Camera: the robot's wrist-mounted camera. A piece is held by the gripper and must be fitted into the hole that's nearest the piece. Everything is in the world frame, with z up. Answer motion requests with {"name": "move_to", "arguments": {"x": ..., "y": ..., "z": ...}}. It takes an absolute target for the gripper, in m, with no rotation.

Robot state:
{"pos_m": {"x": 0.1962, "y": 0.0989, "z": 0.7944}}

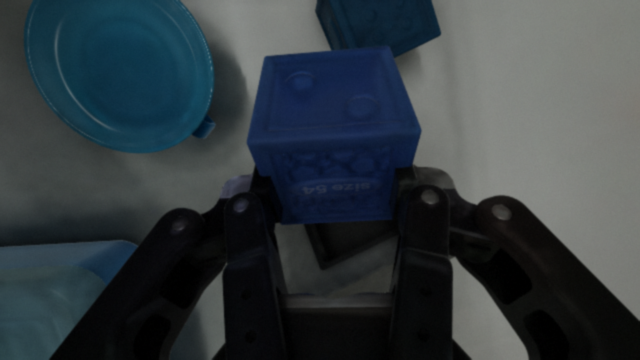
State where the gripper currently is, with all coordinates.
{"x": 0.1962, "y": 0.0989, "z": 0.7944}
